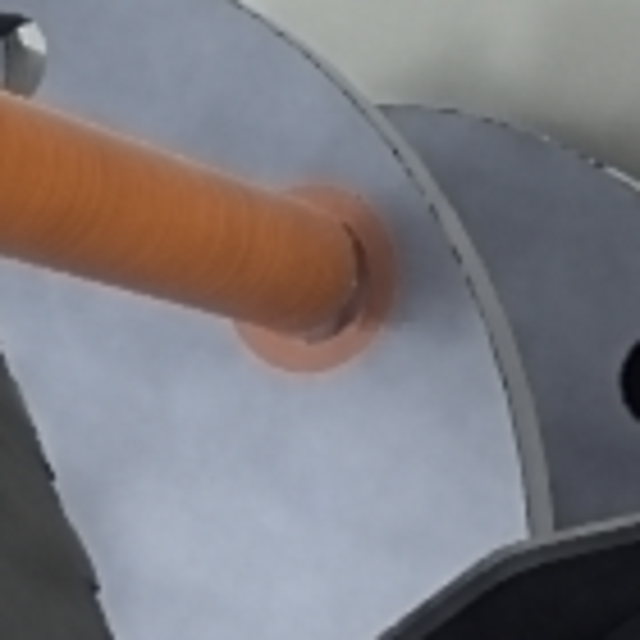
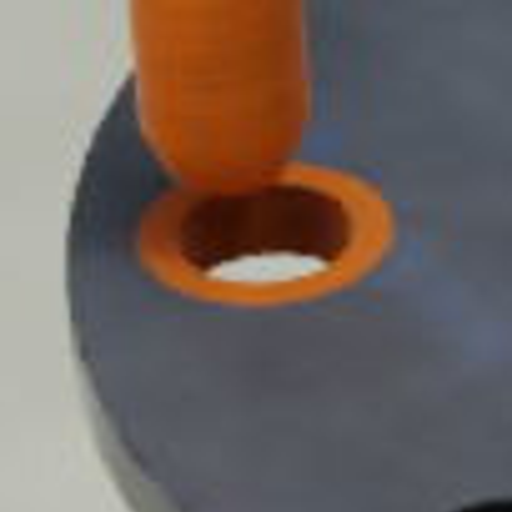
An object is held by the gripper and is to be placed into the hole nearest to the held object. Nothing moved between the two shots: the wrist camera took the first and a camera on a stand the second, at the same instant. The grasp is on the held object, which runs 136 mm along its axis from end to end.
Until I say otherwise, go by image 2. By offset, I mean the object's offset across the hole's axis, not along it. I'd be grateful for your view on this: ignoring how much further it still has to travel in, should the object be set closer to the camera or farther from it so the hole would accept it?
closer
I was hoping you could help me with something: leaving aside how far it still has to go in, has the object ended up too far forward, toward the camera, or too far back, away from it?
back
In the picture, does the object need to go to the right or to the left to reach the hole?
It needs to go to the right.
